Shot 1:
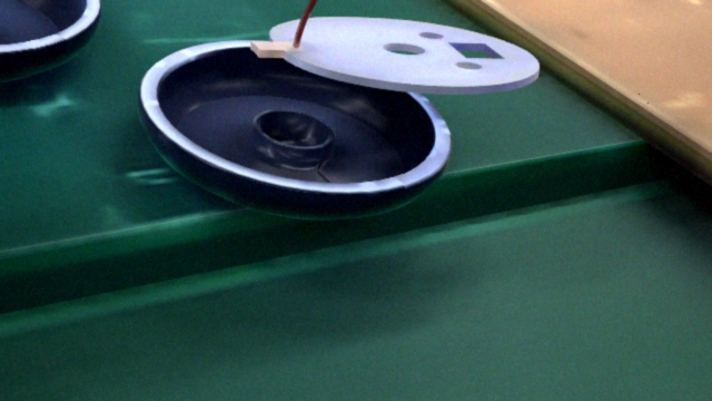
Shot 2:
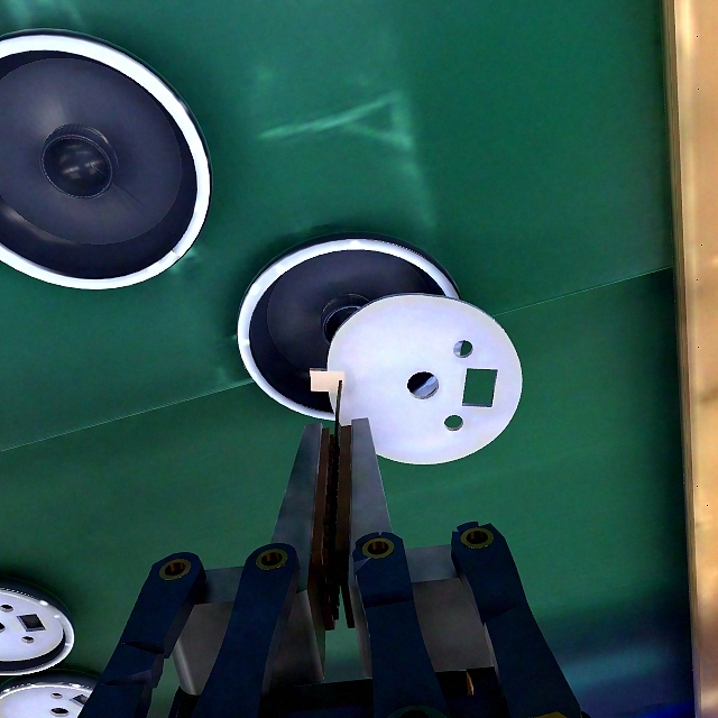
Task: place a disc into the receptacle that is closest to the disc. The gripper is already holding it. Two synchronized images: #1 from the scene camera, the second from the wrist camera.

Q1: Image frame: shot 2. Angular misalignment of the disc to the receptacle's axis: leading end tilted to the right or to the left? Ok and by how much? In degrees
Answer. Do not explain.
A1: right, 1°
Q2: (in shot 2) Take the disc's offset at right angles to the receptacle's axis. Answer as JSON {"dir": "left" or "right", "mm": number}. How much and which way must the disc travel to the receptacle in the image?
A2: {"dir": "left", "mm": 16.0}
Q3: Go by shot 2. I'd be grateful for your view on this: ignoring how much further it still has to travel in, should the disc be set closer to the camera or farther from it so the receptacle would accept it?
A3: closer
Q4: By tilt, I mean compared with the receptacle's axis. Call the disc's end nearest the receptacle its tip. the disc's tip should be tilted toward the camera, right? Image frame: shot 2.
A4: yes
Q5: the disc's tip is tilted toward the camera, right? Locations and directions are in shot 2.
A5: no
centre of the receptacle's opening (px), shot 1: (298, 109)
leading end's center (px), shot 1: (394, 56)
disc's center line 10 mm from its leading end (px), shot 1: (399, 9)
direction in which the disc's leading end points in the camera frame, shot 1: [-0.09, 0.93, 0.36]
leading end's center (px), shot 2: (415, 383)
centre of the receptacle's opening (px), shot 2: (352, 338)
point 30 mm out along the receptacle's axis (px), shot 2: (358, 407)
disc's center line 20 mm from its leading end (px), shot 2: (421, 422)
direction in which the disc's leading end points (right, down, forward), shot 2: [-0.02, -0.47, 0.88]
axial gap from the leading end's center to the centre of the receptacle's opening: 15.7 mm
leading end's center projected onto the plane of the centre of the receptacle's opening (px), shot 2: (408, 349)
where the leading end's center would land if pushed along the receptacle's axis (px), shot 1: (379, 123)
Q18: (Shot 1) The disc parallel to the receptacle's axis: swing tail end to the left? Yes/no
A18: no
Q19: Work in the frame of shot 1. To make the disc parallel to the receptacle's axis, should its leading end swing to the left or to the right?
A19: left
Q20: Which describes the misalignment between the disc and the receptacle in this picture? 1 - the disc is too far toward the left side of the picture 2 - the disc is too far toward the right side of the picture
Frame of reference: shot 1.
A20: 2
